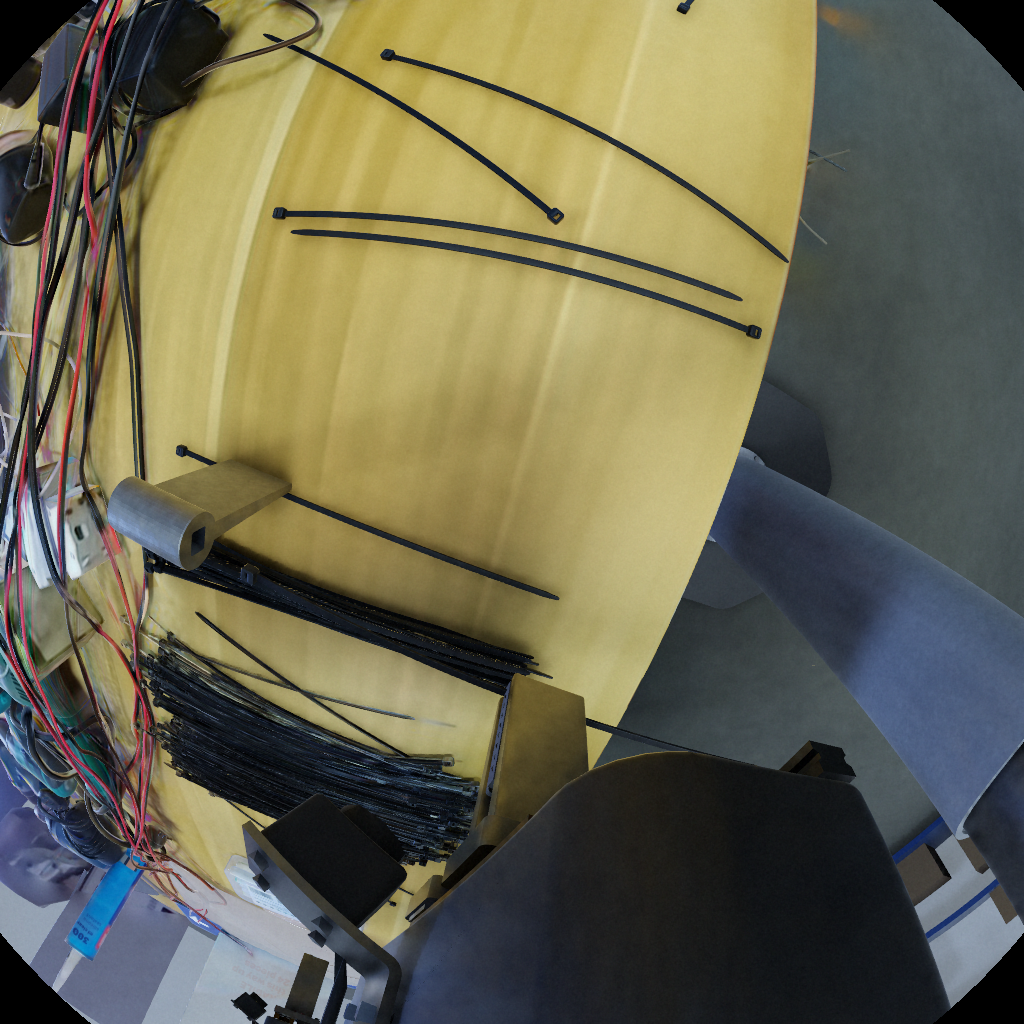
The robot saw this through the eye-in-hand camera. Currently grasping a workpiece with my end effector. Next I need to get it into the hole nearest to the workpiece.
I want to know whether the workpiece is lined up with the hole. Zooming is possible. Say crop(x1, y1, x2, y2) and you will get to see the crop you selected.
crop(140, 480, 300, 640)
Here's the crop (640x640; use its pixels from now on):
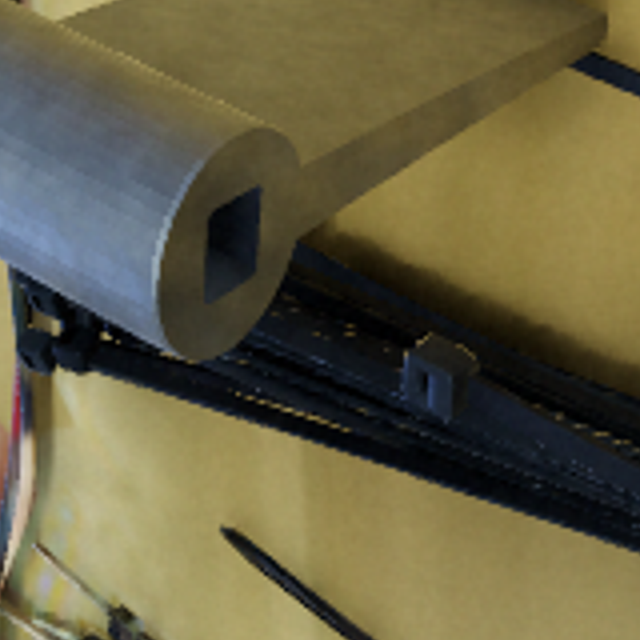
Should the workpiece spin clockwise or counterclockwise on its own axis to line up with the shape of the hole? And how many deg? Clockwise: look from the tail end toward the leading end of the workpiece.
Hard to tell from this view: somewhere between 18 degrees clockwise and 12 degrees counterclockwise. I'd look again from closer, or from another side.
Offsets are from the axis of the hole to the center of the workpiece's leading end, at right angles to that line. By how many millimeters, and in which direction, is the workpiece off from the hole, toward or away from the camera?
5 mm away from the camera
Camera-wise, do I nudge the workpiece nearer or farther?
nearer
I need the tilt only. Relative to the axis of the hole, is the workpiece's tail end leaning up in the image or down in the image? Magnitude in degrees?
Down, 4 degrees
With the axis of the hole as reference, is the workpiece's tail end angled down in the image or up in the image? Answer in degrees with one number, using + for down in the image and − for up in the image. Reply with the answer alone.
4
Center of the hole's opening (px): (232, 245)
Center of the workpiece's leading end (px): (414, 362)
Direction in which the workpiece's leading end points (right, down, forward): [-0.92, -0.40, -0.03]
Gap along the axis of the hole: 18 mm
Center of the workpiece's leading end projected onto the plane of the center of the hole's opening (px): (250, 282)
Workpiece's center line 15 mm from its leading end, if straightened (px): (567, 432)
